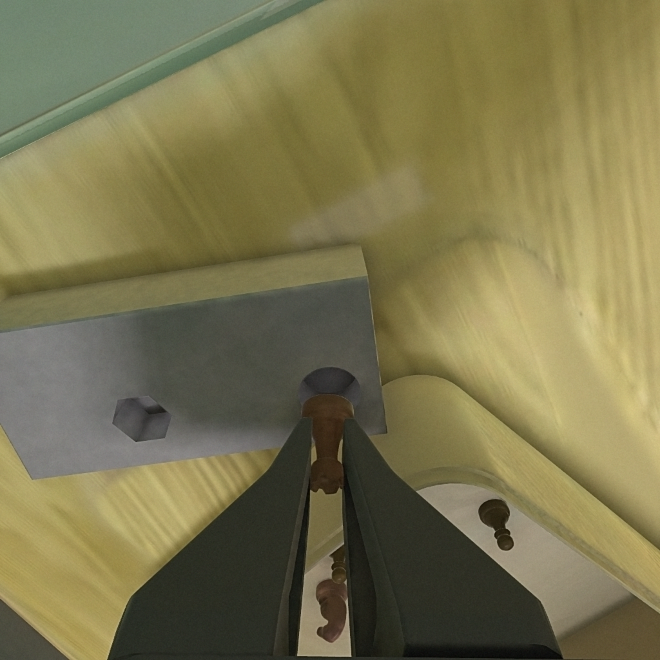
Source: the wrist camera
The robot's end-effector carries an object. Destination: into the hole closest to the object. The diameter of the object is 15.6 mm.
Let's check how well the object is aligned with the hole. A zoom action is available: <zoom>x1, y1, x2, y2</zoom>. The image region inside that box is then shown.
<zoom>220, 320, 420, 520</zoom>
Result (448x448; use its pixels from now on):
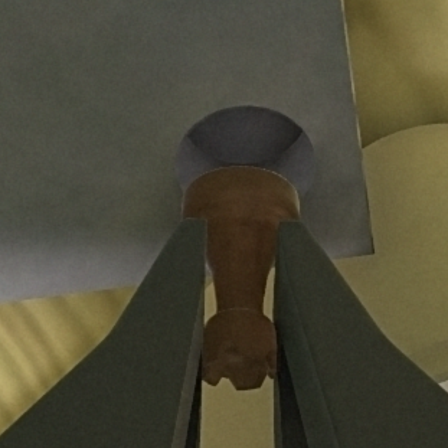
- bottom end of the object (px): [240, 199]
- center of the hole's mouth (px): [245, 165]
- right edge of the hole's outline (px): [316, 163]
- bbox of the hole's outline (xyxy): [175, 106, 315, 222]
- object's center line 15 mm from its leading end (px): [240, 300]
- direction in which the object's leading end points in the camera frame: [0.00, -0.72, 0.69]
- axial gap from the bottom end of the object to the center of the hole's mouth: 8.0 mm
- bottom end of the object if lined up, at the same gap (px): [246, 200]
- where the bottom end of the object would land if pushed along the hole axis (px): [239, 165]
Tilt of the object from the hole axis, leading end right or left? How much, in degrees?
1° right
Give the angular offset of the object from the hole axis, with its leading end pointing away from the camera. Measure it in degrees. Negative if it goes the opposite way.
-19
